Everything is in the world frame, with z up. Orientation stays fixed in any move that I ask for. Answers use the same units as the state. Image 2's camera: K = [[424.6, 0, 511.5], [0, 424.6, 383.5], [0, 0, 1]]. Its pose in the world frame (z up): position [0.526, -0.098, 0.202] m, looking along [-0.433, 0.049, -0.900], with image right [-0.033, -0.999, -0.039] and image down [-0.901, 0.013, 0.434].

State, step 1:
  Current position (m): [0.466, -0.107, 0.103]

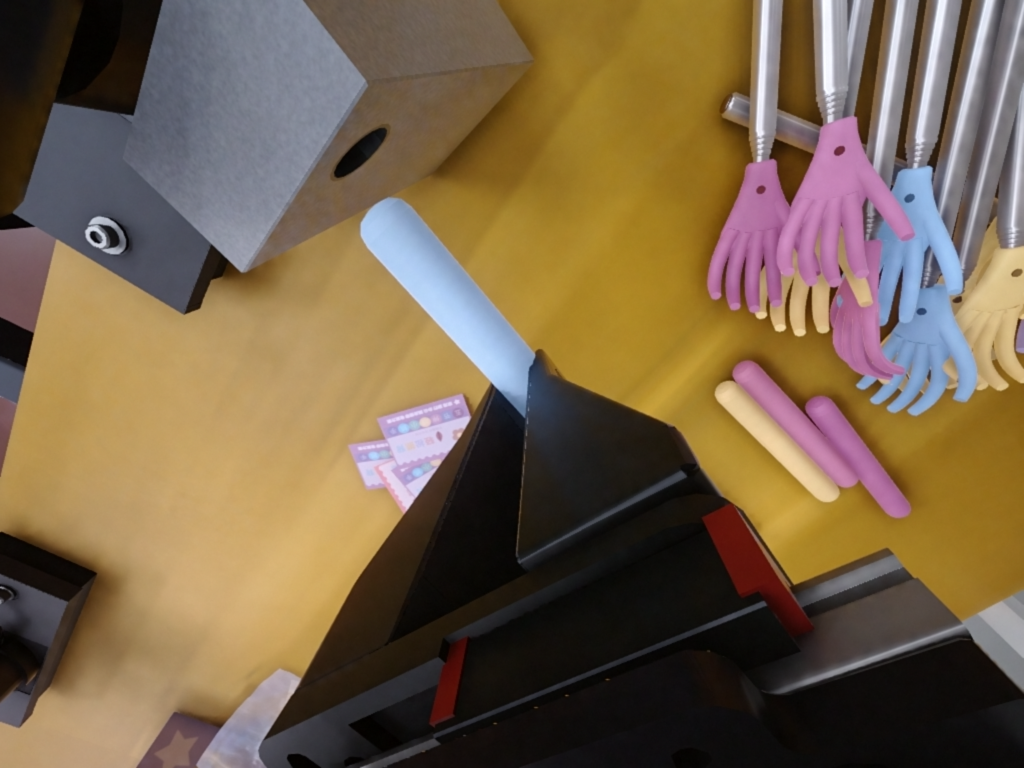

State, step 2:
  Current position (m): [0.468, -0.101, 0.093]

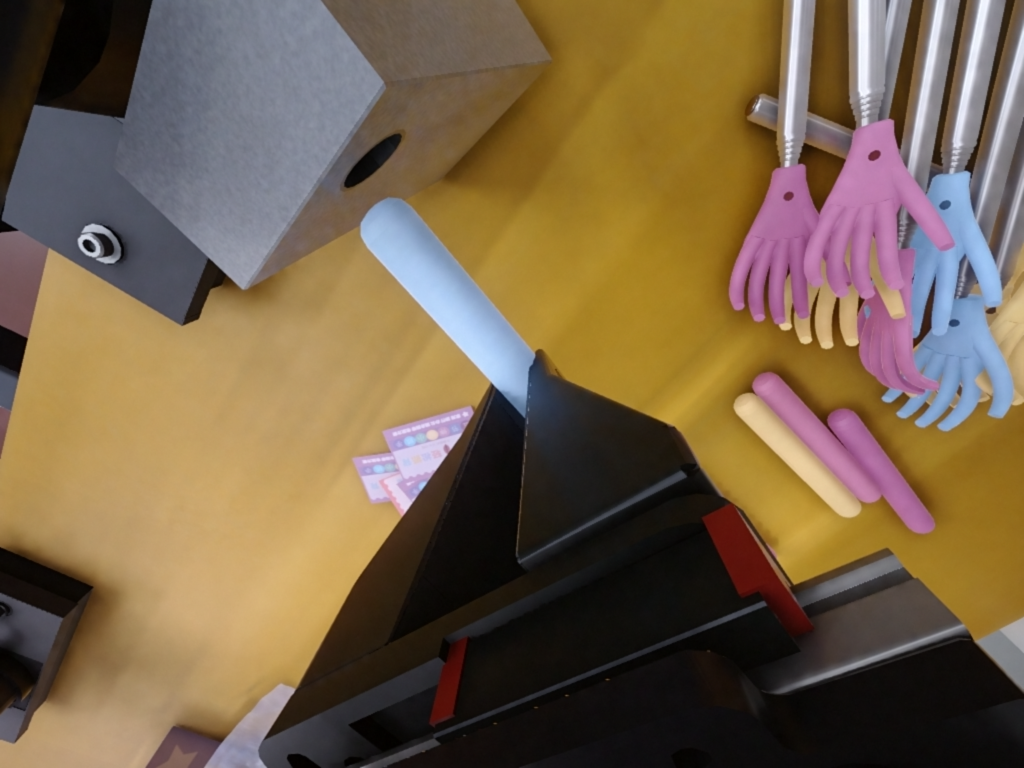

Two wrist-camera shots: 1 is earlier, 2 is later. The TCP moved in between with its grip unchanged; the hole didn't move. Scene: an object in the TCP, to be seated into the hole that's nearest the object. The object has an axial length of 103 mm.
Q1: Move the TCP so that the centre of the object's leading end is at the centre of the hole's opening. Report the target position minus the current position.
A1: [0.009, -0.001, -0.001]
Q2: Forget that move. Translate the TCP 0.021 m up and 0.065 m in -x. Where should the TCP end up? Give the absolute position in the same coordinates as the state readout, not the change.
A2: [0.403, -0.101, 0.114]
